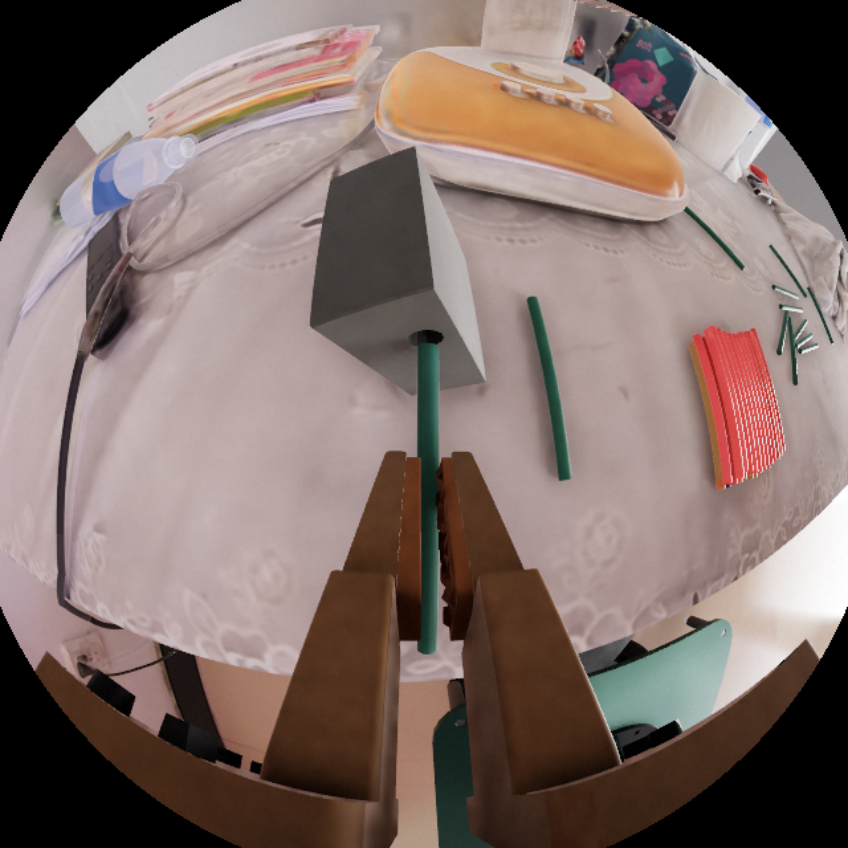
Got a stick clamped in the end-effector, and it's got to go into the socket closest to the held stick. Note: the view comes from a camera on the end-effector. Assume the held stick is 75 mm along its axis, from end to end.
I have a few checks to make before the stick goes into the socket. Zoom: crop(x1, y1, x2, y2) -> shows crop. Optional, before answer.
crop(330, 300, 500, 470)
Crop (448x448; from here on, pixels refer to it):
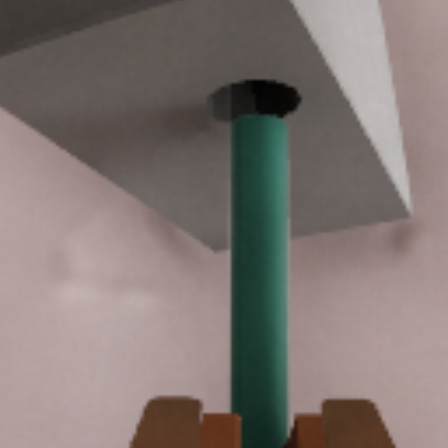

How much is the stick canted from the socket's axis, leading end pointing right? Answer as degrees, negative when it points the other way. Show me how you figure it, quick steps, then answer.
Leading end at (258, 121)
20 mm back along its center line: (258, 348)
If it were straight, that would be at (279, 343)
The difference has a component of 20.8 px left
At about 12.15 px/mm, that's 20.8 / 12.15 = 1.7 mm
Its tail end leans asin(1.7 / 20) = 5° that way, so its leading end points right
So: 5

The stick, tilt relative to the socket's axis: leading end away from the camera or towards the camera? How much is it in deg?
Towards, 8°
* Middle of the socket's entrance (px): (252, 103)
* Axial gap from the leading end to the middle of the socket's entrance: 1.9 mm
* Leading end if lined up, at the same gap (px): (254, 122)
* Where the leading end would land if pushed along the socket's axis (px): (257, 102)
